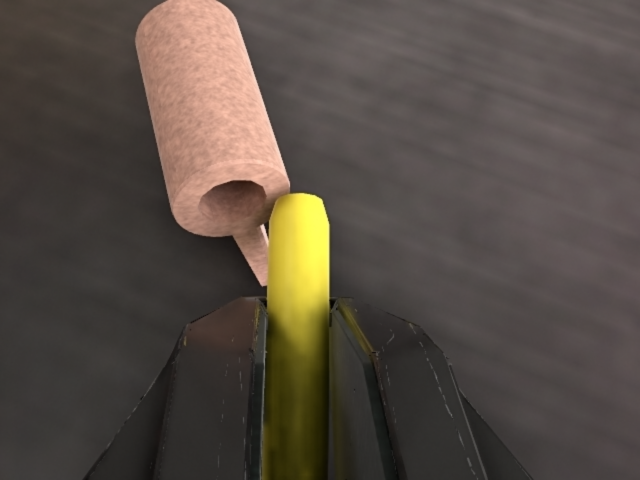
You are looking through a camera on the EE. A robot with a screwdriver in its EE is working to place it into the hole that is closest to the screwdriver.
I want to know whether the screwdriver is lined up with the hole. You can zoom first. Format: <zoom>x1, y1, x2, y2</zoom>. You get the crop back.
<zoom>140, 40, 480, 380</zoom>
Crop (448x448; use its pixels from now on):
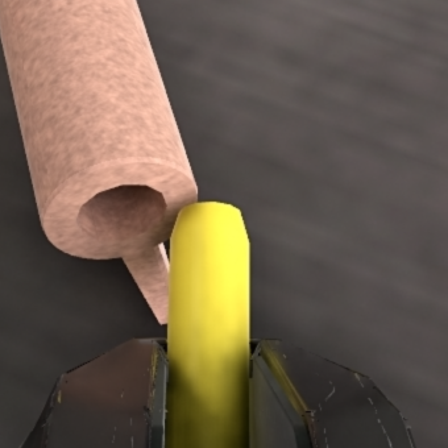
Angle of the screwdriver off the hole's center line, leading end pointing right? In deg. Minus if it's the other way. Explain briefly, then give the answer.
Leading end at (210, 214)
20 mm back along its center line: (207, 399)
If it were straight, that would be at (264, 378)
The difference has a component of 59.8 px left
At about 10.23 px/mm, that's 59.8 / 10.23 = 5.8 mm
Its tail end leans asin(5.8 / 20) = 17° that way, so its leading end points right
=> 17
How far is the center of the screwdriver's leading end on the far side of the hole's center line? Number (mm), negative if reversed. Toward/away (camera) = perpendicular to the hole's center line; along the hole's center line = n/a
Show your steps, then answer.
Leading end at (210, 214), hole at (121, 213)
Gap along the axis ≈ 1.3 mm
Pushed straight in, it lands at (207, 204)
Its miss has a component of 15.4 px farther from the camera
Scale that way ≈ 5.45 px/mm
Offset = 15.4 / 5.45 = 2.8 mm
=> 2.8
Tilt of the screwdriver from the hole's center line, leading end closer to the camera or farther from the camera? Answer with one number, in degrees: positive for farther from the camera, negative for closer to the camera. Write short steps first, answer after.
If it were straight, the screwdriver would be seen about 56° from end-on
It's seen about 67° from end-on
Its tail end leans 67 - 56 = 11° farther from the camera, so its leading end points closer to the camera
=> -11
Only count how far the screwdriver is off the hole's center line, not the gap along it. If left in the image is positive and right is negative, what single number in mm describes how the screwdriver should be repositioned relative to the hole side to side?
+8.9 mm
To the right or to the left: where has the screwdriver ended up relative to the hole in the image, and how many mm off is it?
To the right, 8.9 mm
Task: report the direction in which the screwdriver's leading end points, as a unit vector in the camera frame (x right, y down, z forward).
[0.00, -0.94, 0.34]
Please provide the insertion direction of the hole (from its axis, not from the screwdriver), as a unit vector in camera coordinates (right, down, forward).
[-0.27, -0.81, 0.51]
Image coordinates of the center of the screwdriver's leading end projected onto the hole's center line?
(124, 223)
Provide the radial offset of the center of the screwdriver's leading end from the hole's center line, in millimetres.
9.3 mm
